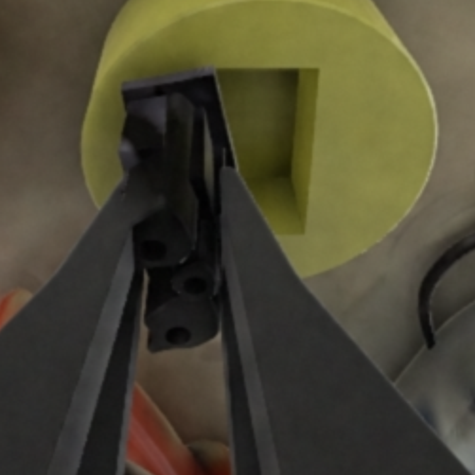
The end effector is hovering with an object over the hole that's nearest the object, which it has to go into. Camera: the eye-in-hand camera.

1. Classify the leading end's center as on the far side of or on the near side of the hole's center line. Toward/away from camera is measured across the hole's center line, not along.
Near side
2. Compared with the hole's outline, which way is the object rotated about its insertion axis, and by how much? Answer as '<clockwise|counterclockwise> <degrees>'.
counterclockwise 12
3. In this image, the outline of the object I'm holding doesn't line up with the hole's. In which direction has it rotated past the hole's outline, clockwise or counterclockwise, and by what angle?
Counterclockwise, 12°.
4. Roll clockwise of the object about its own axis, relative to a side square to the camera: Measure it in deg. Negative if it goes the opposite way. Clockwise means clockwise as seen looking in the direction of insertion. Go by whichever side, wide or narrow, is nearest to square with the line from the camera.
-11
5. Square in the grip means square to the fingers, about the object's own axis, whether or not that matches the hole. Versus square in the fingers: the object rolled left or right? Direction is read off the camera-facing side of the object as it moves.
Left
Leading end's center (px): (188, 154)
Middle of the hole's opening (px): (260, 156)
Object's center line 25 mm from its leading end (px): (189, 272)
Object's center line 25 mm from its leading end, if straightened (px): (189, 271)
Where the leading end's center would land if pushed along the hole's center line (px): (188, 150)
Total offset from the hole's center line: 15.2 mm
